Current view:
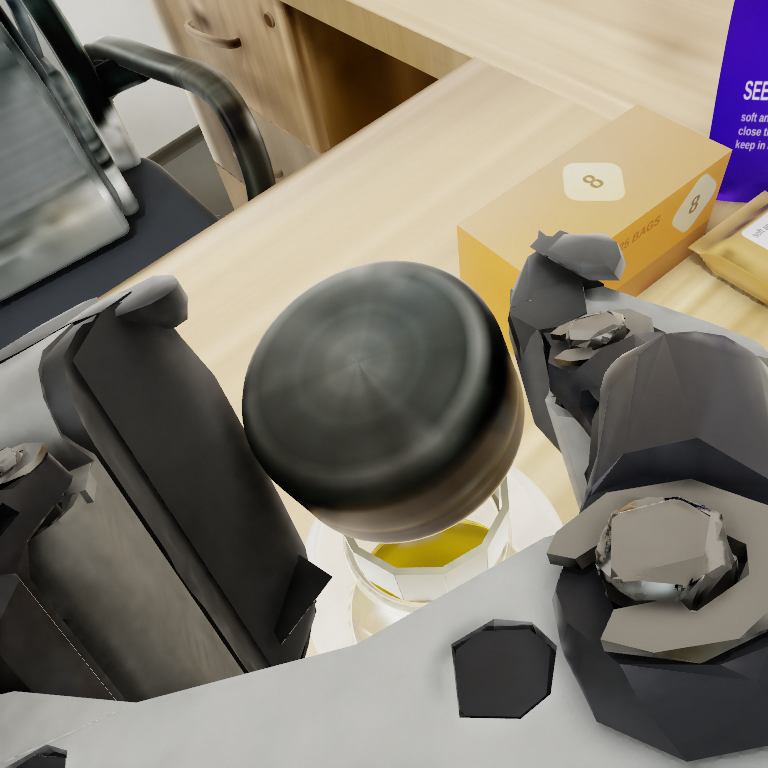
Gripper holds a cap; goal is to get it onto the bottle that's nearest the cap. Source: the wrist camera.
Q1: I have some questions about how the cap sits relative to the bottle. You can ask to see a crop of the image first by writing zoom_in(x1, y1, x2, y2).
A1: zoom_in(220, 240, 620, 640)
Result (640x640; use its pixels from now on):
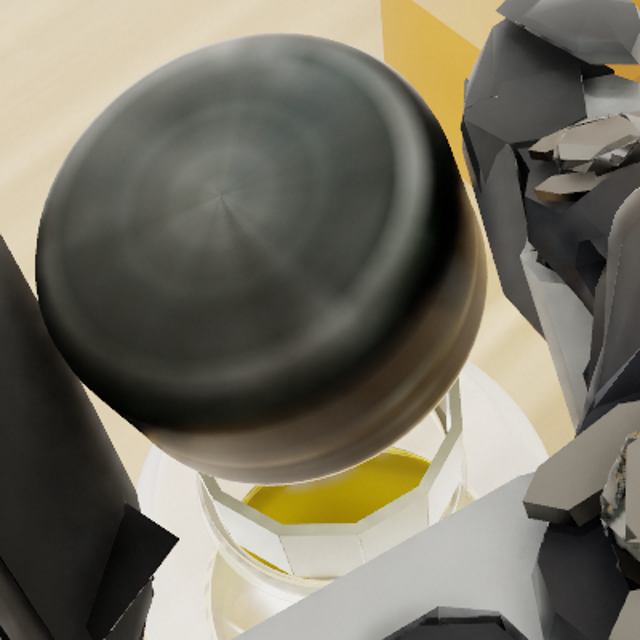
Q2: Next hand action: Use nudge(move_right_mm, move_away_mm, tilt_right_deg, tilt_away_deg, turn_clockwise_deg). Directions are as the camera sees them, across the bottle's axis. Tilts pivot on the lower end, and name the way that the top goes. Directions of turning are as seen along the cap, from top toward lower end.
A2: nudge(0.6, 0.1, 12, 1, 0)
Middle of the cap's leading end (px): (288, 291)
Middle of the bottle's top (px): (318, 398)
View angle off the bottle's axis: 26°
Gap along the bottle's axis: 26.1 mm
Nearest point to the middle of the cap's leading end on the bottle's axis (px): (294, 289)
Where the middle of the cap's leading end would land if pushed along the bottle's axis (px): (314, 399)
